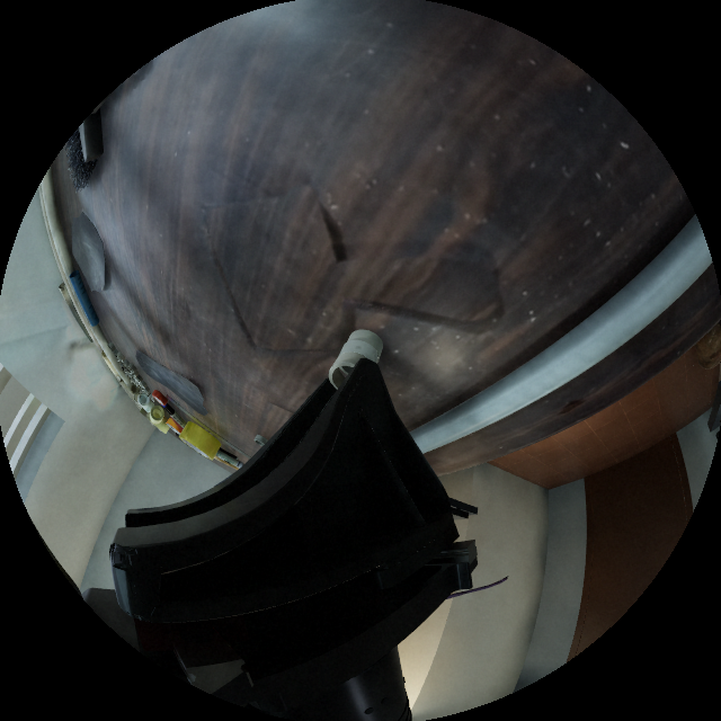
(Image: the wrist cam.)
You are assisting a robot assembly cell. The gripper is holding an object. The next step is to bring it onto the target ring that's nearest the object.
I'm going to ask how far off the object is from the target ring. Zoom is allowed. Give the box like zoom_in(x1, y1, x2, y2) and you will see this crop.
zoom_in(280, 310, 400, 430)
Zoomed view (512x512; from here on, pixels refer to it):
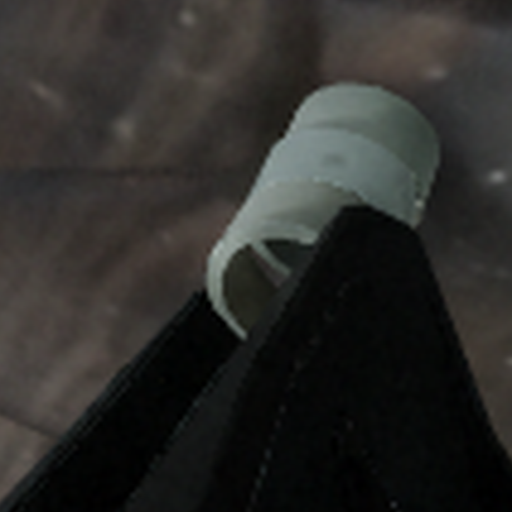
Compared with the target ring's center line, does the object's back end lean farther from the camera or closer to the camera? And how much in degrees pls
13 degrees closer
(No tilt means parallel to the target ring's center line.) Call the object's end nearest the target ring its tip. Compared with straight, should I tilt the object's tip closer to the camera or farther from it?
Closer to the camera.
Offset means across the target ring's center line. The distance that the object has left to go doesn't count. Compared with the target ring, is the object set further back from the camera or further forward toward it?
Further forward
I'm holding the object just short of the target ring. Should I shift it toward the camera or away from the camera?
I should shift it away from the camera.
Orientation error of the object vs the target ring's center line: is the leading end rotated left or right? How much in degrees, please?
4 degrees right
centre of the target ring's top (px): x=319, y=238
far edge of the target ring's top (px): x=300, y=284
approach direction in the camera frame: [0.28, -0.70, 0.66]
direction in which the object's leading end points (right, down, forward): [0.27, -0.52, 0.81]
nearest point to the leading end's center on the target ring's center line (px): x=311, y=259
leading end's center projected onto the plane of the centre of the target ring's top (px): x=325, y=229
